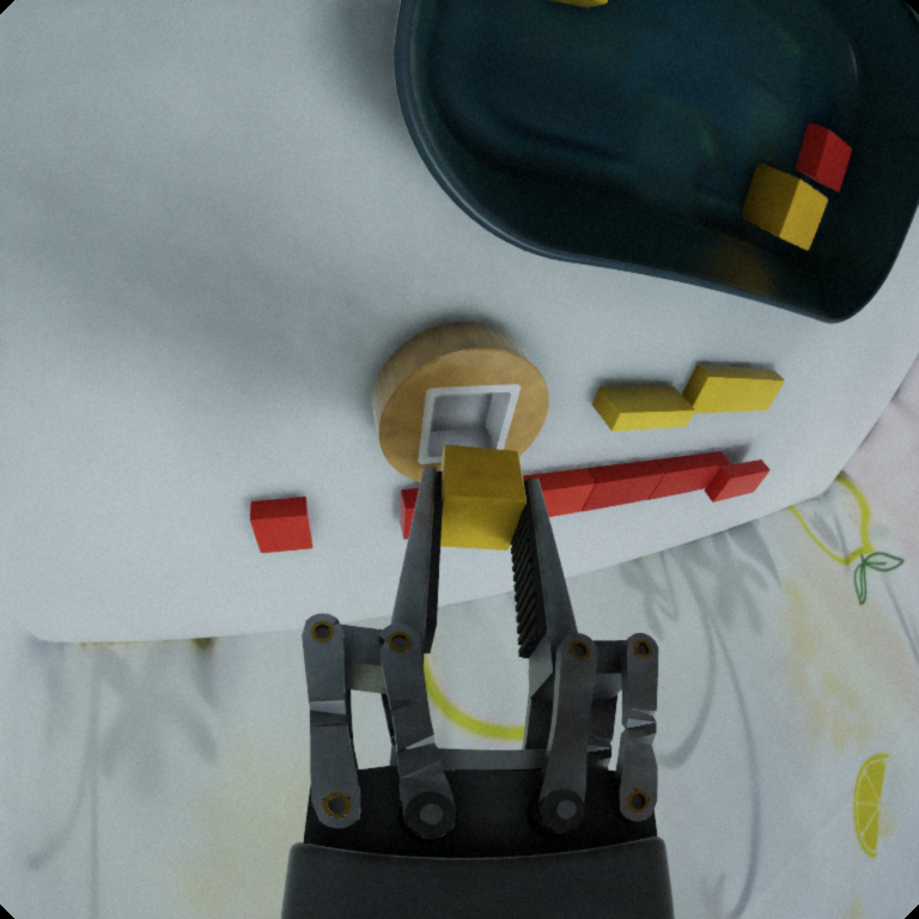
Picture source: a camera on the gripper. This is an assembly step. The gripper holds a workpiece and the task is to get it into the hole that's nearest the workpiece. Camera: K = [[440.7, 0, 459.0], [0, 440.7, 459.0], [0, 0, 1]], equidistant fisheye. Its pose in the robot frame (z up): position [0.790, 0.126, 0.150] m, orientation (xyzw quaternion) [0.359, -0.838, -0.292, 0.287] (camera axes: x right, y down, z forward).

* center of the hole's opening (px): (467, 425)
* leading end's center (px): (476, 473)
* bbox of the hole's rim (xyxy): [426, 391, 511, 457]

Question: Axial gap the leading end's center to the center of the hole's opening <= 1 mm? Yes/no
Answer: no
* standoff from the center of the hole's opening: 17.0 mm
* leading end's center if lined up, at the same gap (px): (480, 454)
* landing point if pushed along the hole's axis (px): (464, 445)
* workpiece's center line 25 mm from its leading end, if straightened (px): (496, 522)

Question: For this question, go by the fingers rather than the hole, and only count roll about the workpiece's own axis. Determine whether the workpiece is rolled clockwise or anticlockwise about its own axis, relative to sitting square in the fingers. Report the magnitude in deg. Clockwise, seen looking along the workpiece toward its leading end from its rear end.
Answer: anticlockwise, 1 deg

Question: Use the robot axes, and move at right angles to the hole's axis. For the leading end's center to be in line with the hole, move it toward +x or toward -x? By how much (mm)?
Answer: +x, 7.7 mm

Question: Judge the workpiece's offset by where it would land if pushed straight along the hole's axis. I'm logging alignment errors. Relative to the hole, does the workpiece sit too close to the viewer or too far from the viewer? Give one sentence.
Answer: It sits too far from the viewer.

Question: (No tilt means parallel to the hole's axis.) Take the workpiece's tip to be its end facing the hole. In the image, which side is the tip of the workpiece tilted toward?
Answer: Right

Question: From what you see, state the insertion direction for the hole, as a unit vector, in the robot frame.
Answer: [0.00, 0.00, -1.00]

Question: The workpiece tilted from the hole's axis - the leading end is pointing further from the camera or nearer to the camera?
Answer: further

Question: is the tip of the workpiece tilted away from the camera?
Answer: yes

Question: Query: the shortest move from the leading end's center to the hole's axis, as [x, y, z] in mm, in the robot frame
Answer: [7.7, -7.6, 0.0]

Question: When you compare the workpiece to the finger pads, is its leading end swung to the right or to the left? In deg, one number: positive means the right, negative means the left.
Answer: -2

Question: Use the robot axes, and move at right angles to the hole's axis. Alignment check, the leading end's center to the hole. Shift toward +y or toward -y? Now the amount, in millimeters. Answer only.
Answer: -y, 7.6 mm

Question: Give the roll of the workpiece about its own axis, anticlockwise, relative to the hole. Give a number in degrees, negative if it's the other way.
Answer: 1

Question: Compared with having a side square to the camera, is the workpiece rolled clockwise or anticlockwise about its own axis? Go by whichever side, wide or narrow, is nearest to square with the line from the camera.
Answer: clockwise
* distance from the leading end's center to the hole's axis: 10.9 mm
